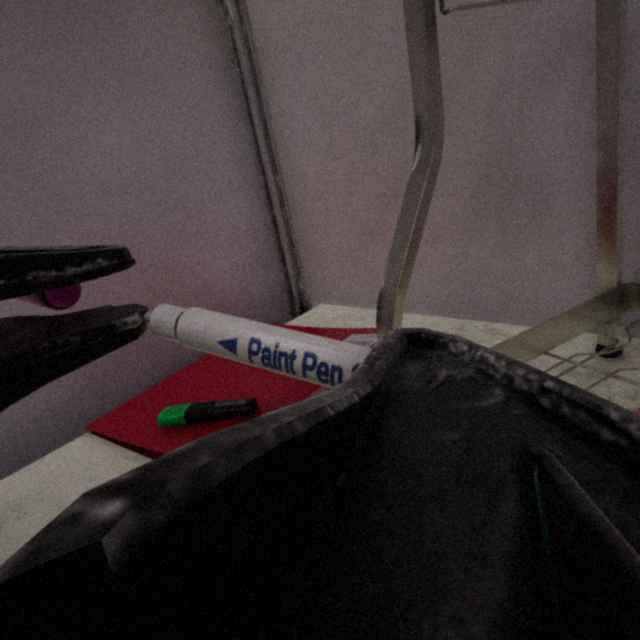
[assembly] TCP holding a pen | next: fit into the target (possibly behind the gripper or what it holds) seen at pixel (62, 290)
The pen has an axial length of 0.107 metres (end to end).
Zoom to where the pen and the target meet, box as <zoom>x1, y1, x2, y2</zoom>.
<zoom>0, 170, 280, 450</zoom>
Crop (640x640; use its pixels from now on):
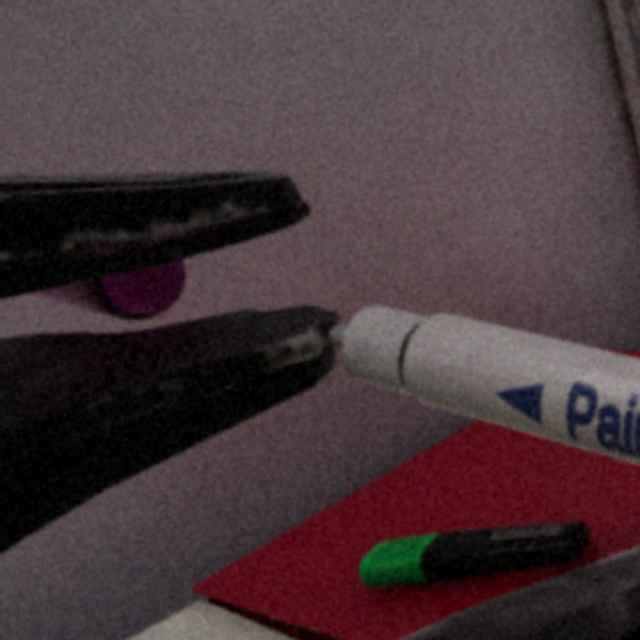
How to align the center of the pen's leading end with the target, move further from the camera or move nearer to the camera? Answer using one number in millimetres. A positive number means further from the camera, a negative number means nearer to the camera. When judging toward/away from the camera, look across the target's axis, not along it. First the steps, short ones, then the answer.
Leading end at (332, 333), target at (141, 275)
Gap along the axis ≈ 29.7 mm
Pushed straight in, it lands at (202, 305)
Its miss has a component of 66.2 px further from the camera
Scale that way ≈ 8.61 px/mm
Offset = 66.2 / 8.61 = 7.7 mm
So: -7.7
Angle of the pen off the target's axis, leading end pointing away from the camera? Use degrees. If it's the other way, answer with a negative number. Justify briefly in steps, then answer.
Leading end at (332, 333)
30 mm back along its center line: (563, 393)
If it were straight, that would be at (516, 372)
The difference has a component of 56.8 px further from the camera
At about 8.43 px/mm, that's 56.8 / 8.43 = 6.7 mm
Its rear end leans asin(6.7 / 30) = 13° that way, so its leading end points nearer to the camera
So: -13
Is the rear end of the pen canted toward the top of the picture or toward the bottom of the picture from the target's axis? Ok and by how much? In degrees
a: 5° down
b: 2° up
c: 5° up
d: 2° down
d
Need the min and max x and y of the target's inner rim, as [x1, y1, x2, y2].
[101, 237, 180, 313]
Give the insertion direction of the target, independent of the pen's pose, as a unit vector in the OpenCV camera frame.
[-0.77, -0.12, 0.63]
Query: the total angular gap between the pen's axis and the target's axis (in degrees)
13°
